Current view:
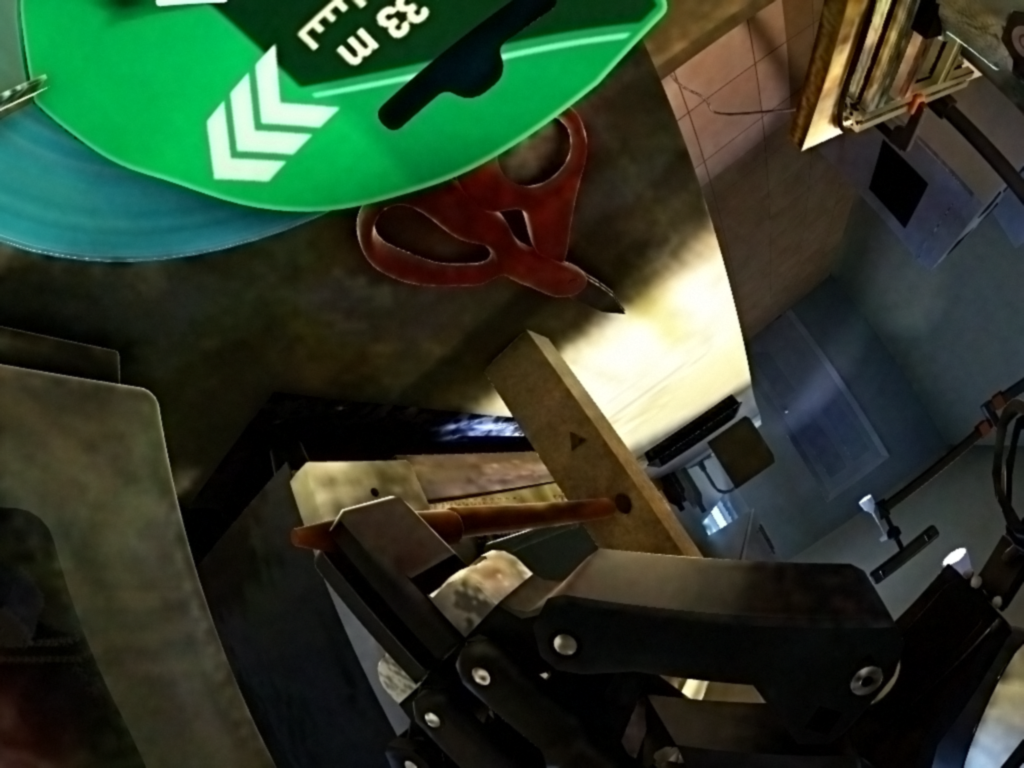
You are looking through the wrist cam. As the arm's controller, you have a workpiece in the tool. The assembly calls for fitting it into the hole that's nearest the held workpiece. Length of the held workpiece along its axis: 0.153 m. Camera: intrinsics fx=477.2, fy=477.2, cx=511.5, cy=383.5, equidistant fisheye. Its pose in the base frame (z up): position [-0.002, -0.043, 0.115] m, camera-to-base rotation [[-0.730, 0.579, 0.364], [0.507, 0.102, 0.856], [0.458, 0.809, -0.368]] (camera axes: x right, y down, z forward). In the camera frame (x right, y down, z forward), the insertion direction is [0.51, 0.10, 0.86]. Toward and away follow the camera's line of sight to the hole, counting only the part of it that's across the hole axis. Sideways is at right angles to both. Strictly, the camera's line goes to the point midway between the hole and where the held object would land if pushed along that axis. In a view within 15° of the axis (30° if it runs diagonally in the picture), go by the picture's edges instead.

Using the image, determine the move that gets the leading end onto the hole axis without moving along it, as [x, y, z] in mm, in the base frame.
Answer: [-1.3, 0.0, 0.9]

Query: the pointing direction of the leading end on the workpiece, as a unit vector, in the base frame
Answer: [-0.05, 0.99, 0.11]

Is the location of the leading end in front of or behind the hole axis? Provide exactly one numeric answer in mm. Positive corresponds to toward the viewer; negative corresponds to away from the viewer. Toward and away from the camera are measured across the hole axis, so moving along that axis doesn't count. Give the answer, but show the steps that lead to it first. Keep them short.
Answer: Leading end at (608, 507), hole at (619, 504)
Gap along the axis ≈ 12.2 mm
Pushed straight in, it lands at (616, 504)
Its miss has a component of 2.7 px away from the viewer
Scale that way ≈ 1.96 px/mm
Offset = 2.7 / 1.96 = 1.4 mm
=> -1.4

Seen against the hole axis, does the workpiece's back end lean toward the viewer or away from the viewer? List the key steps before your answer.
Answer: If it were straight, the workpiece would be seen about 21° from end-on
It's seen about 25° from end-on
Its back end leans 25 - 21 = 4° away from the viewer, so its leading end points toward the viewer
=> away

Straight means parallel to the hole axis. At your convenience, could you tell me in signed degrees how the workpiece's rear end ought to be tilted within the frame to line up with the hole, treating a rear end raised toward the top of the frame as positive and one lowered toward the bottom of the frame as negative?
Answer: -6°

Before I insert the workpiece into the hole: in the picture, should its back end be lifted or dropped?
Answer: Dropped

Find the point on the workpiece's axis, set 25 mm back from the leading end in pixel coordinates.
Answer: (583, 511)

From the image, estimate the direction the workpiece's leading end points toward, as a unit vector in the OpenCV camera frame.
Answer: [0.59, 0.17, 0.79]

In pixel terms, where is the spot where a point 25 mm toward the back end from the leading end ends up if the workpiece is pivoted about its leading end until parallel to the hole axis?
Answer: (588, 516)
